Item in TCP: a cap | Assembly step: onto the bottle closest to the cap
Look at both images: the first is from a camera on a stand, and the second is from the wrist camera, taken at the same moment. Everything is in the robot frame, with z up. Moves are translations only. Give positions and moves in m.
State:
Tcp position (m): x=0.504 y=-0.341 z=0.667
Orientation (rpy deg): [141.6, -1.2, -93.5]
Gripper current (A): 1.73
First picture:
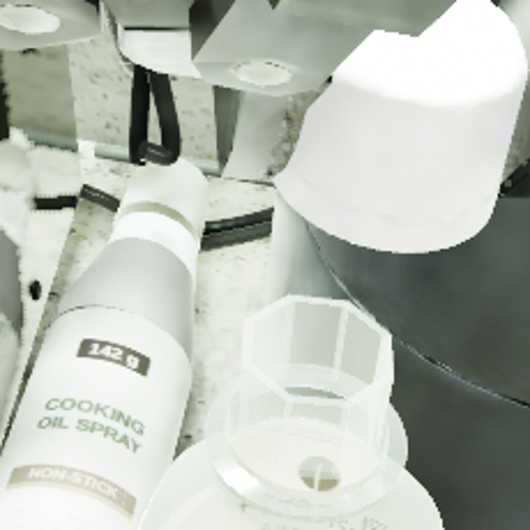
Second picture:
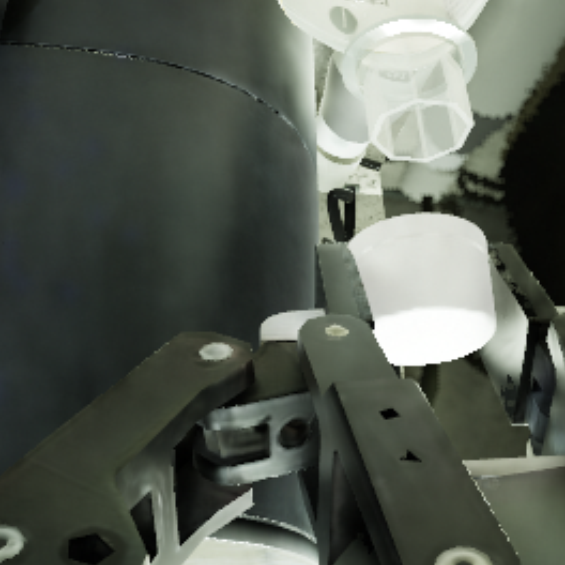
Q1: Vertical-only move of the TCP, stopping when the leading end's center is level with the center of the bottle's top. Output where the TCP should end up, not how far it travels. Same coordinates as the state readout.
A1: x=0.504 y=-0.341 z=0.636
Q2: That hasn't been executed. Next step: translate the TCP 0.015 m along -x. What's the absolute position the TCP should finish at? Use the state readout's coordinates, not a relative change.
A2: x=0.489 y=-0.341 z=0.667
